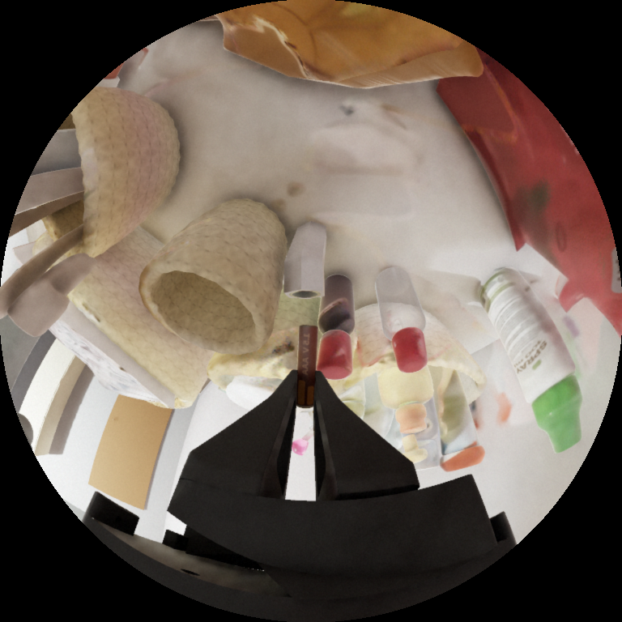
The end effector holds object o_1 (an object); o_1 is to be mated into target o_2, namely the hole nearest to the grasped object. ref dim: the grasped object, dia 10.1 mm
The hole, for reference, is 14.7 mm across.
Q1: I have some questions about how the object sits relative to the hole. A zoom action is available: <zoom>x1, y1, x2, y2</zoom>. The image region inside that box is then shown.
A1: <zoom>230, 240, 390, 400</zoom>
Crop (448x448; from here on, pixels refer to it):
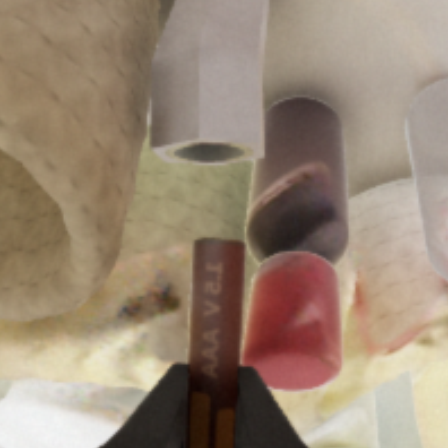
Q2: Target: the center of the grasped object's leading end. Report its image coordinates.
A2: [219, 240]
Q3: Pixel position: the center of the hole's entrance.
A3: [209, 153]
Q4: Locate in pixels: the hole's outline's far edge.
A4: [209, 161]
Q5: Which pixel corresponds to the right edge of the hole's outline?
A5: [245, 152]
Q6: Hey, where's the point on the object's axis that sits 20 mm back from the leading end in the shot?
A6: [214, 345]
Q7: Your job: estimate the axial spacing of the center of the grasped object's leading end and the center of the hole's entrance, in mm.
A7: 18
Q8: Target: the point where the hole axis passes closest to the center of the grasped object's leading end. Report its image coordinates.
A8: [210, 243]
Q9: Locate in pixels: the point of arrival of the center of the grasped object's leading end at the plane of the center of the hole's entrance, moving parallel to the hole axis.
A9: [218, 145]
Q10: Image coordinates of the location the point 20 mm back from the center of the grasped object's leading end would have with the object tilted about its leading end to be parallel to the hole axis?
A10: [220, 346]
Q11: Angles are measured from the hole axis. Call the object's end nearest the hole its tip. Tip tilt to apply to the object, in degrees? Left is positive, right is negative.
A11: +3°
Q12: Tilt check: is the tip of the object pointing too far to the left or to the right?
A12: right
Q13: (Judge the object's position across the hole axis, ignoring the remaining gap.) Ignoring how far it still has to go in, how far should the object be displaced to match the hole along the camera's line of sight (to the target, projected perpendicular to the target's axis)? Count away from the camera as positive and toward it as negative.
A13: +7 mm
